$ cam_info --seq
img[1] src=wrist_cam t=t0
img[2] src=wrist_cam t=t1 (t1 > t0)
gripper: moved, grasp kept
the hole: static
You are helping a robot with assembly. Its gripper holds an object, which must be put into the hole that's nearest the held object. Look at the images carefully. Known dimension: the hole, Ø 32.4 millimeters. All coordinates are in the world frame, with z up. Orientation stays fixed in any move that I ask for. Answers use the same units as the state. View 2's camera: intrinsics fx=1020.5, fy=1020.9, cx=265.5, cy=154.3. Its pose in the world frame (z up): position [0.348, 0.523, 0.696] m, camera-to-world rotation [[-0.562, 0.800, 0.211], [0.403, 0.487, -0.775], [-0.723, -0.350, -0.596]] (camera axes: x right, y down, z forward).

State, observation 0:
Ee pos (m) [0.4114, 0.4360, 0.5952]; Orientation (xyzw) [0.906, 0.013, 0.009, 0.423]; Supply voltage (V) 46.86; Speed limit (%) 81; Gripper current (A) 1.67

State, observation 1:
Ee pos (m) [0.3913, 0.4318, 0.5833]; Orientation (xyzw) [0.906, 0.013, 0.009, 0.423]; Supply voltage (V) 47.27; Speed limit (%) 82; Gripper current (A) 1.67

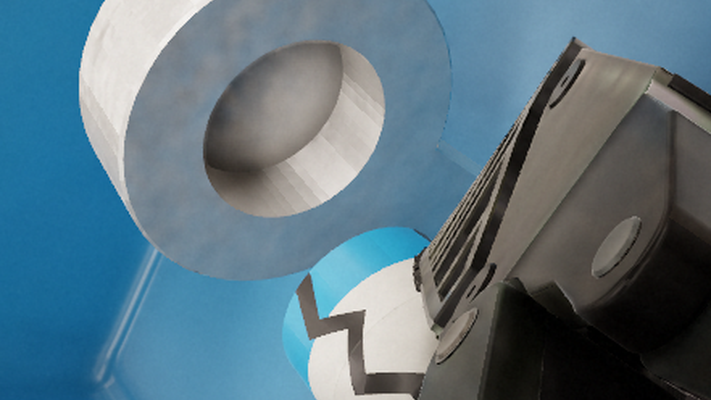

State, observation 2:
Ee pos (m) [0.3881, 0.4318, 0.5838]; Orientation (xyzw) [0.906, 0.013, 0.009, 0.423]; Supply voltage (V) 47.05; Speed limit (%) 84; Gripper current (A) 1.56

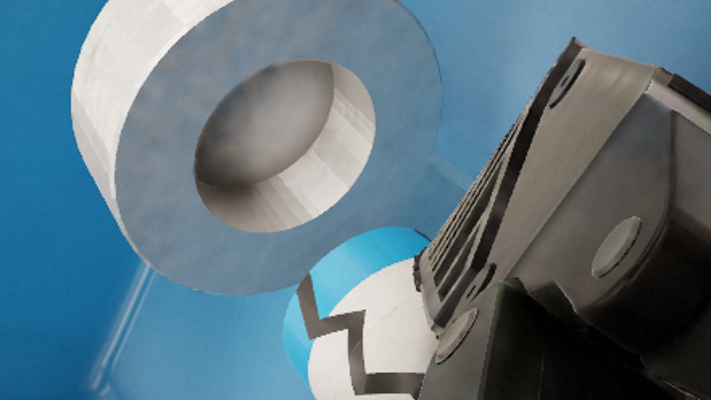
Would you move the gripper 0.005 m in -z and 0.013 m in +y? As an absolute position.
[0.3881, 0.4448, 0.5788]

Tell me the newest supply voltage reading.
47.05 V

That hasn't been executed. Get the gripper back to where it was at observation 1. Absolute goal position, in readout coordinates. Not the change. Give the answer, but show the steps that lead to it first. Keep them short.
Now at [0.3881, 0.4318, 0.5838]
Move by [0.0032, 0.0000, -0.0005]
x: 0.3881 + 0.0032 = 0.3913
y: 0.4318 + 0.0000 = 0.4318
z: 0.5838 - 0.0005 = 0.5833
Answer: [0.3913, 0.4318, 0.5833]
